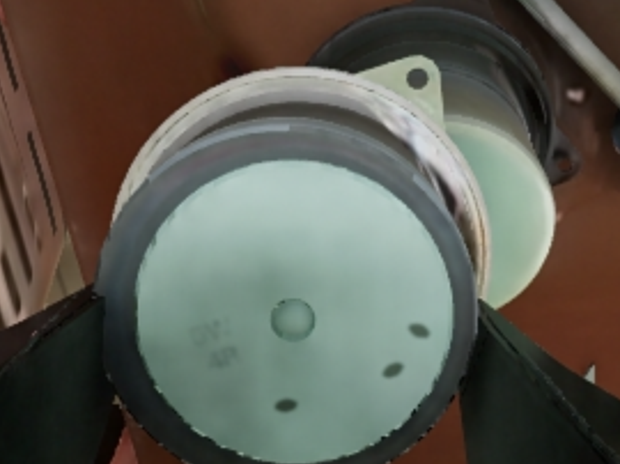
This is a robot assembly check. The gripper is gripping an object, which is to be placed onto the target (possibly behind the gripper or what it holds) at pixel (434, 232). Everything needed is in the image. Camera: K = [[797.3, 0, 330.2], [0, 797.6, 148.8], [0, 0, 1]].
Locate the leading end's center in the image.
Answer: [301, 252]
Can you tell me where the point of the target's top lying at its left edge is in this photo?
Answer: [314, 234]
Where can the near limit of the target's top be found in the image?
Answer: [435, 121]
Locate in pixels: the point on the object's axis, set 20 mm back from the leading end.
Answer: [296, 286]
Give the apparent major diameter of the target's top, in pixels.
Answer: 239
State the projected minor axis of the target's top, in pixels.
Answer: 204
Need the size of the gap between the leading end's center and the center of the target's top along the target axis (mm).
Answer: 20.7
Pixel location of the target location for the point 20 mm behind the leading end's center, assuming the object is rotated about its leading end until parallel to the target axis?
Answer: [294, 311]
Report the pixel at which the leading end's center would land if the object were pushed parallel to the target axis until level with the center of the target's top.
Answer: [307, 202]
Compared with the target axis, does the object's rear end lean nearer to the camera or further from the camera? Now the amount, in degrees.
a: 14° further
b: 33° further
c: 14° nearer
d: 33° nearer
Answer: c
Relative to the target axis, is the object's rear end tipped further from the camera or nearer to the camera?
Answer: Nearer
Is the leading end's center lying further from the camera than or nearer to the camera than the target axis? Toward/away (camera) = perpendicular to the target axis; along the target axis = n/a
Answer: Nearer
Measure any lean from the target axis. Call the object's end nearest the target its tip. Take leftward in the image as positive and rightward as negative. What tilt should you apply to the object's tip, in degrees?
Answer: -2°
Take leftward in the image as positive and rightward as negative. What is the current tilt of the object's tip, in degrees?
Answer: 2°
